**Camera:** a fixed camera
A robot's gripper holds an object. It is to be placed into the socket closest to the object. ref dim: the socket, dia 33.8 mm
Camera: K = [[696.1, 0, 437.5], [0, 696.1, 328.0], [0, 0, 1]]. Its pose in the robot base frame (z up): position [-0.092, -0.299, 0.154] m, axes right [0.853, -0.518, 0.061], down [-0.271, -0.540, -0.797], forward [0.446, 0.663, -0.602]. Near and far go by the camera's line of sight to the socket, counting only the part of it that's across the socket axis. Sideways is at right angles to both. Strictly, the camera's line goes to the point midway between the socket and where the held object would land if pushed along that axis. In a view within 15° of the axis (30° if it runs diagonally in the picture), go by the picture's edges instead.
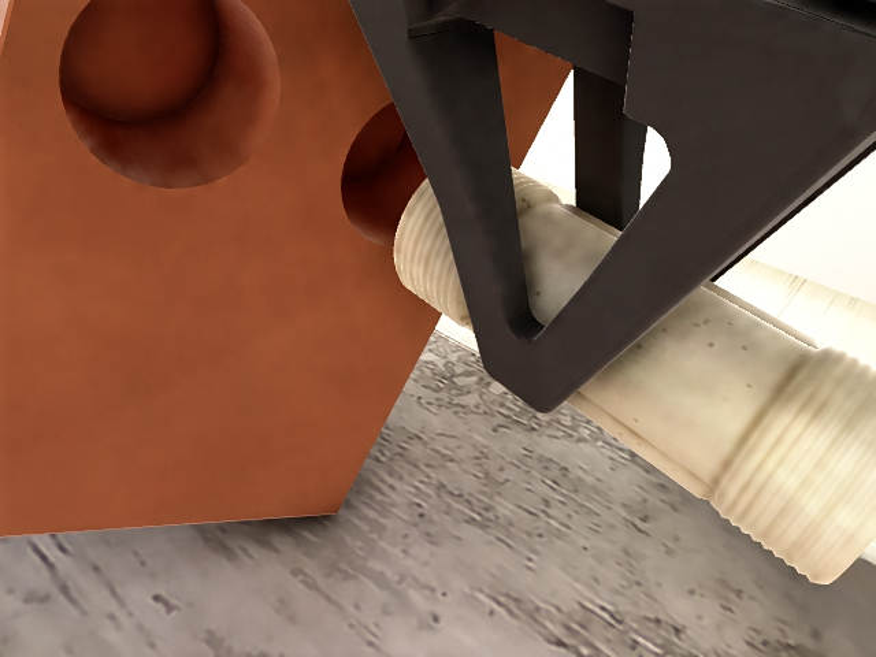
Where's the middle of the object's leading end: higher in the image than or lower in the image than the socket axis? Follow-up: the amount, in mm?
3.4 mm lower
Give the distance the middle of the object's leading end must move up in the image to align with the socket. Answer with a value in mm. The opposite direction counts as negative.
3.4
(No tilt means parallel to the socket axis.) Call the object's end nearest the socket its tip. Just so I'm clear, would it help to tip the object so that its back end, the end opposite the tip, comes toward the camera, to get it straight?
Yes
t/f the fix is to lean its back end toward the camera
true
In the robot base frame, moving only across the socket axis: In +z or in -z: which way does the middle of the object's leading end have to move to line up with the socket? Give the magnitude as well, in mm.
4.9 mm +z
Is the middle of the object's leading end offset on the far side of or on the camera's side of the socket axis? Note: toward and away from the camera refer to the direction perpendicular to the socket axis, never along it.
far side
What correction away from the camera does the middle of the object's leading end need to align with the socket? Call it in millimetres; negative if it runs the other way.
-3.6
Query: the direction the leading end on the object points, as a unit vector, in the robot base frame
[-0.25, 0.97, 0.09]
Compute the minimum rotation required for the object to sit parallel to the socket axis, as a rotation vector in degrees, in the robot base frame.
[-5, 0, -14]
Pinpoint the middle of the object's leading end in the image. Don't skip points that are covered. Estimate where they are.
(447, 221)
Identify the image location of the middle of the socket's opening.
(415, 174)
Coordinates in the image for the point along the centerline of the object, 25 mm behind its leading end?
(544, 283)
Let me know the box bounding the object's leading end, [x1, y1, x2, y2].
[390, 148, 498, 287]
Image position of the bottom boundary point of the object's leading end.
(404, 285)
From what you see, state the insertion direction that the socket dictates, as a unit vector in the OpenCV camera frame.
[-0.52, -0.54, 0.66]
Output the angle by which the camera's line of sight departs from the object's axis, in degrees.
57
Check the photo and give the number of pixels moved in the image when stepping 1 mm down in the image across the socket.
4.9
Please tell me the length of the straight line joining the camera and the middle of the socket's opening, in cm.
14.8 cm
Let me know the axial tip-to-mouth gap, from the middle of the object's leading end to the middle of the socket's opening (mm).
12.6
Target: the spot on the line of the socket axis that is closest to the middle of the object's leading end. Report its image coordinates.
(447, 199)
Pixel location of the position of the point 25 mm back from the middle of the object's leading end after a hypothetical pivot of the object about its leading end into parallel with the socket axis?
(521, 284)
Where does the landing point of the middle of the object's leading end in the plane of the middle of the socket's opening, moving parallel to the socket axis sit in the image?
(415, 195)
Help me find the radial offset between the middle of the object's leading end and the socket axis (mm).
5.0
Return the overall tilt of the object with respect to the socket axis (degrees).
15
